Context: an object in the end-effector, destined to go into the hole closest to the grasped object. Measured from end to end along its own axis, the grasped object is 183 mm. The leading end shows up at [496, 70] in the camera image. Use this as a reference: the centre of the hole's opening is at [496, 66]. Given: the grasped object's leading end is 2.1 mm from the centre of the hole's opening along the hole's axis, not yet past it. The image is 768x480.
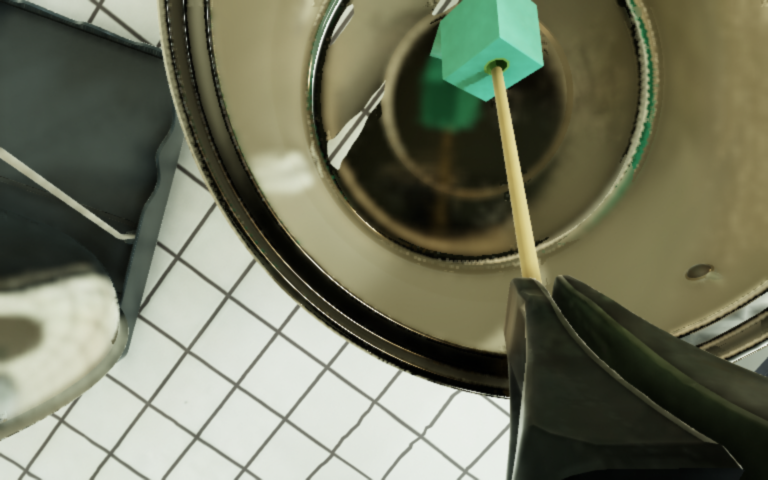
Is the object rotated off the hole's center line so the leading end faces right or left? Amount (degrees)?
Left, 3°

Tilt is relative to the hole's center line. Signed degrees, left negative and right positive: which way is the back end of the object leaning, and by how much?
+3°

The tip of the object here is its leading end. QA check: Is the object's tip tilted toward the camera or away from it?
The tip is tilted 10° away from the camera.

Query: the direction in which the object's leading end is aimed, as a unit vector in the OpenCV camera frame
[0.00, -0.90, 0.43]

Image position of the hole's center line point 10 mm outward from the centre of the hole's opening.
[498, 87]

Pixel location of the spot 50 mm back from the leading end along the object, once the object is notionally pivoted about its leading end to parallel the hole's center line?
[505, 185]

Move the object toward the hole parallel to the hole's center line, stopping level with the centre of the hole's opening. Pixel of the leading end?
[496, 66]

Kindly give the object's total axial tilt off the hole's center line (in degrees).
10°
